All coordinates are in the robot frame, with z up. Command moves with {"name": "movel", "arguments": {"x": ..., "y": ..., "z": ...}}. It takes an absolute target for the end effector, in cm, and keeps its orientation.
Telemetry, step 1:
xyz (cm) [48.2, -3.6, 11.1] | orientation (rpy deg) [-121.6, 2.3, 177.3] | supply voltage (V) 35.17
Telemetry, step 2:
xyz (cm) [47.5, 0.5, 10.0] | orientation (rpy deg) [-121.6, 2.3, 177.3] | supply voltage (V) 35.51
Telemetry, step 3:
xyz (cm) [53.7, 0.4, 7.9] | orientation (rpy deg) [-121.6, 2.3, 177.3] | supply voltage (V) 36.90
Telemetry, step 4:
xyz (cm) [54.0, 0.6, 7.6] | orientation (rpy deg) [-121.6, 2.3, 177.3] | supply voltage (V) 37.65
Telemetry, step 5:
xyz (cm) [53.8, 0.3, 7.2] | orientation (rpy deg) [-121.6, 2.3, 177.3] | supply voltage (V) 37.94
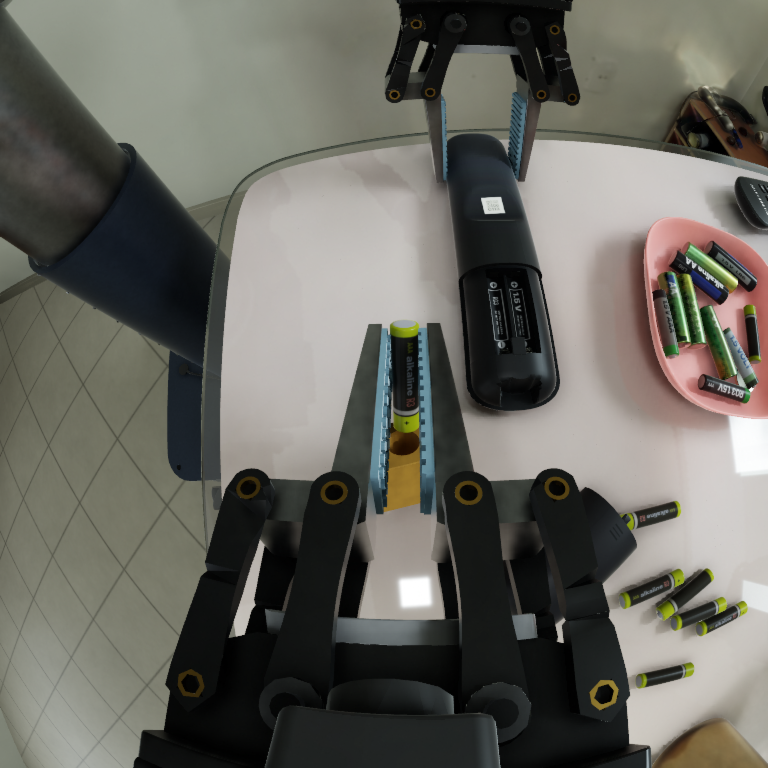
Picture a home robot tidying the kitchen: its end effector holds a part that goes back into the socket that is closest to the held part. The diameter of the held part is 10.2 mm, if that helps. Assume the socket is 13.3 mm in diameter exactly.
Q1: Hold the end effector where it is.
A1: {"name": "movel", "arguments": {"x": 53.8, "y": 0.3, "z": 7.2}}
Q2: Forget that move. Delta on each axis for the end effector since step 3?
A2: [0.1, -0.1, -0.7]
